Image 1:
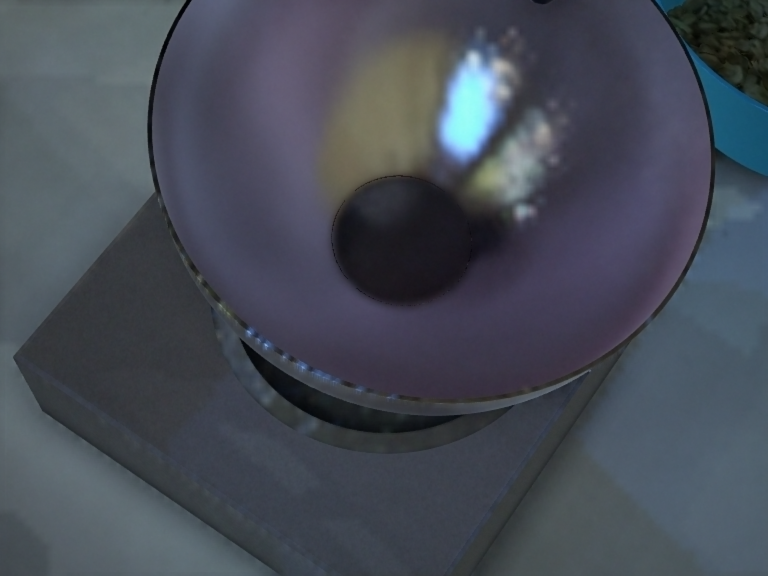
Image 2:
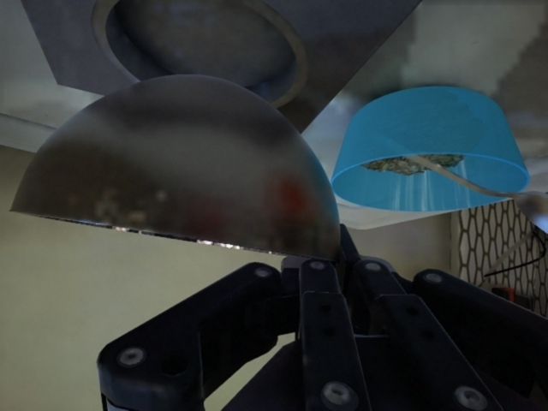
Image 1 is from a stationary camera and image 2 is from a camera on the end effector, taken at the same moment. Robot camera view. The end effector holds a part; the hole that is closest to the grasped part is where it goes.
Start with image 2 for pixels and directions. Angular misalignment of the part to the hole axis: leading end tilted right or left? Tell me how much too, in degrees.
1° right
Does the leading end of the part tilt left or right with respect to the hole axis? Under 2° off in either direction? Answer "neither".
neither
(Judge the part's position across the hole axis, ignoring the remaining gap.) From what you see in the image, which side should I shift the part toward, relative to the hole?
The left
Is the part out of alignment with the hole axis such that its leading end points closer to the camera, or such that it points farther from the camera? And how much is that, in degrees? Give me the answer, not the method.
8° closer
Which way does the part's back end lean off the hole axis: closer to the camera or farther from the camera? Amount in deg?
8° farther
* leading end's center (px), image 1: x=402, y=240
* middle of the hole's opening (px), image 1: x=387, y=285
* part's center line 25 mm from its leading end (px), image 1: x=414, y=200
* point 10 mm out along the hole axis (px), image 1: x=387, y=268
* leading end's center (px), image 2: x=215, y=94
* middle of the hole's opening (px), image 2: x=204, y=62
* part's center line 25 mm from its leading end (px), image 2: x=205, y=151
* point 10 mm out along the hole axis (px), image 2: x=200, y=82
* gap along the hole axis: 14.0 mm
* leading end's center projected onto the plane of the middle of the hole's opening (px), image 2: x=220, y=66
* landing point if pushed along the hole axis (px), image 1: x=402, y=265
